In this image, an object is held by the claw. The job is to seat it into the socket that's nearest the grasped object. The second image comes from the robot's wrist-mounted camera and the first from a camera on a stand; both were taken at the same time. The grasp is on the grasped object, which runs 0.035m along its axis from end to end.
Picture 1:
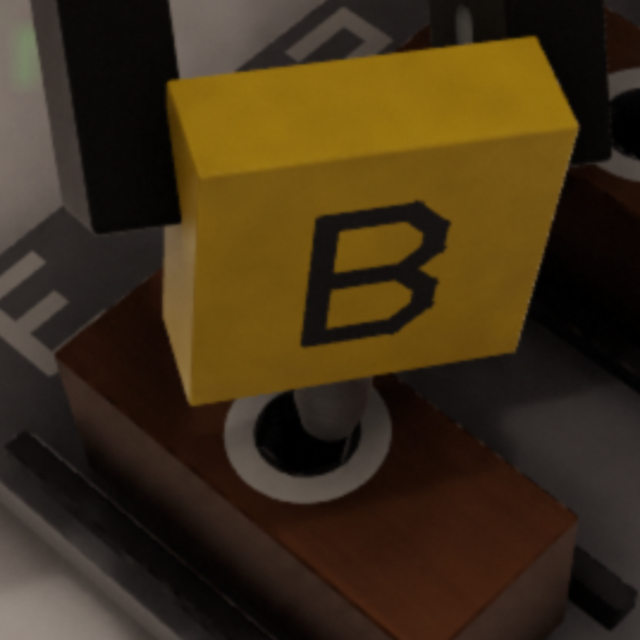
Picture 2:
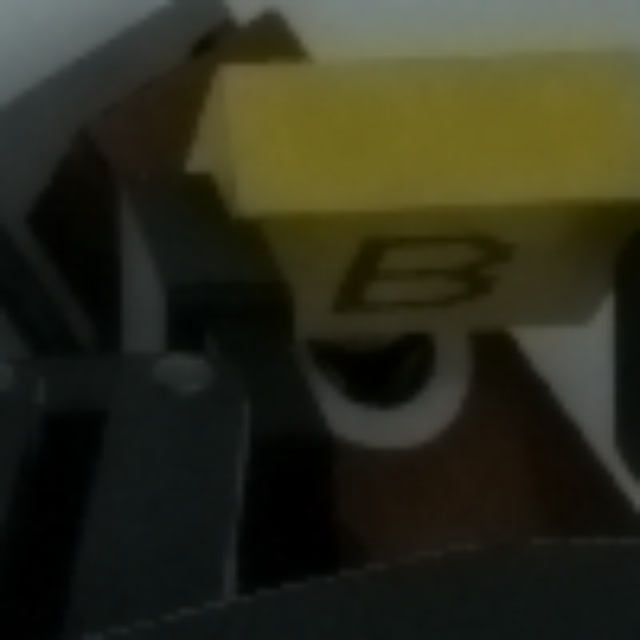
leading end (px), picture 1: [328, 420]
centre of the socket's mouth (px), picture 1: [307, 431]
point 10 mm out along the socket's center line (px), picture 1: [299, 360]
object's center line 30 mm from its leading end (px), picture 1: [367, 157]
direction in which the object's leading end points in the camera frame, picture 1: [-0.11, 0.53, 0.84]
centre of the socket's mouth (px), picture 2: [371, 340]
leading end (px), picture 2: [354, 317]
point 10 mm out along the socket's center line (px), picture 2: [417, 290]
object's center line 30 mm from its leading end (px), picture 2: [430, 159]
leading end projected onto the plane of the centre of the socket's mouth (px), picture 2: [346, 327]
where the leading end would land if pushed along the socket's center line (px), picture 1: [329, 434]
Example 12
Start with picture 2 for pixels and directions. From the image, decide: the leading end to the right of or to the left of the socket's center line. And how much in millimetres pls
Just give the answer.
left, 1.7 mm
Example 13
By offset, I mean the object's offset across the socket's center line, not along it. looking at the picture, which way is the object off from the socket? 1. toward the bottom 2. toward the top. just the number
2
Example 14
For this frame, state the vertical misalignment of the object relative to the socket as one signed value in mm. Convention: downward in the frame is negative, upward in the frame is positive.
+0.8 mm
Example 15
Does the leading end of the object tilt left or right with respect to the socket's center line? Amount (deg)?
right, 9 degrees
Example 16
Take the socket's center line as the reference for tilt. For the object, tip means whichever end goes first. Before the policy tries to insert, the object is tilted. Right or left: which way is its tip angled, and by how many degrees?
Right, 9 degrees
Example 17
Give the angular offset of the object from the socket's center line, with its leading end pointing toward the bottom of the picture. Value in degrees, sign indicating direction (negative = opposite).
-1
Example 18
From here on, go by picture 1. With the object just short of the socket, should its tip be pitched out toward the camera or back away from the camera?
Back away from the camera
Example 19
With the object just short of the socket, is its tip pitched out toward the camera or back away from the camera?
Out toward the camera
